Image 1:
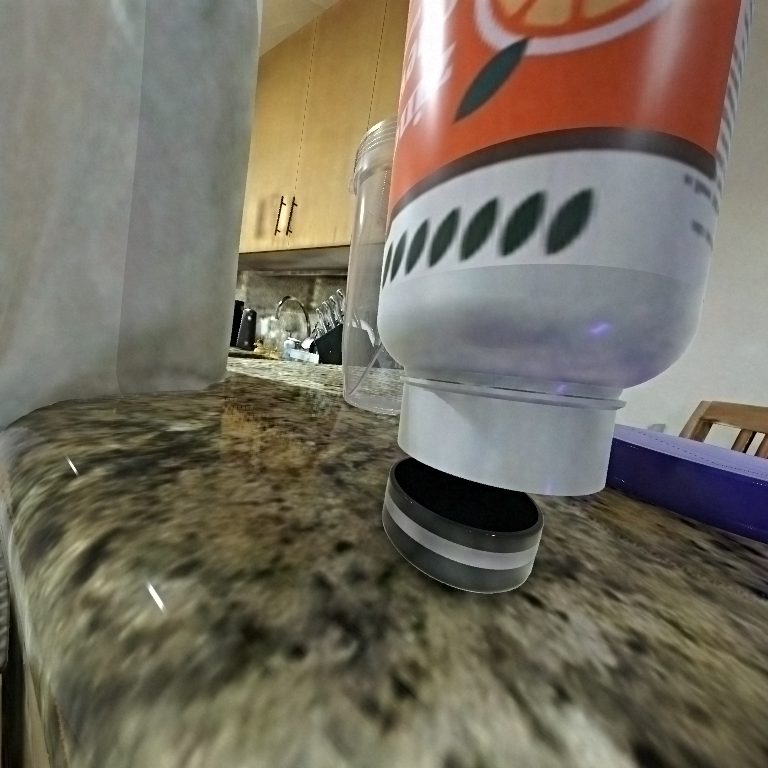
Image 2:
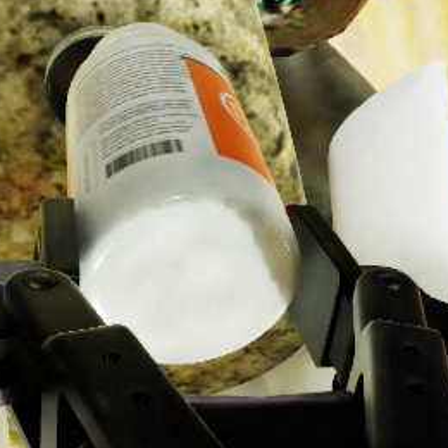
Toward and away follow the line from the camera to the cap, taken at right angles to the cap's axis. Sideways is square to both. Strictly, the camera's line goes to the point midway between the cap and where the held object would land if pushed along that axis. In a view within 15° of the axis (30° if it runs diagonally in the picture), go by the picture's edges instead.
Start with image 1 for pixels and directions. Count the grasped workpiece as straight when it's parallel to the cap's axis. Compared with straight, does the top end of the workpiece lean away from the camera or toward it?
away
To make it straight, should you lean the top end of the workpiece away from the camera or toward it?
toward
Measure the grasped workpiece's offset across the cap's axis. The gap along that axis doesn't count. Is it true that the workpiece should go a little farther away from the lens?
Yes
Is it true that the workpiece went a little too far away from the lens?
No
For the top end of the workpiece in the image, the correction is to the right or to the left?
right
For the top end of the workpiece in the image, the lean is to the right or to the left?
left
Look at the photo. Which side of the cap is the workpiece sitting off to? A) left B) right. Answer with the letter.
B
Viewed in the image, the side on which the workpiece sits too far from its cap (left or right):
Right
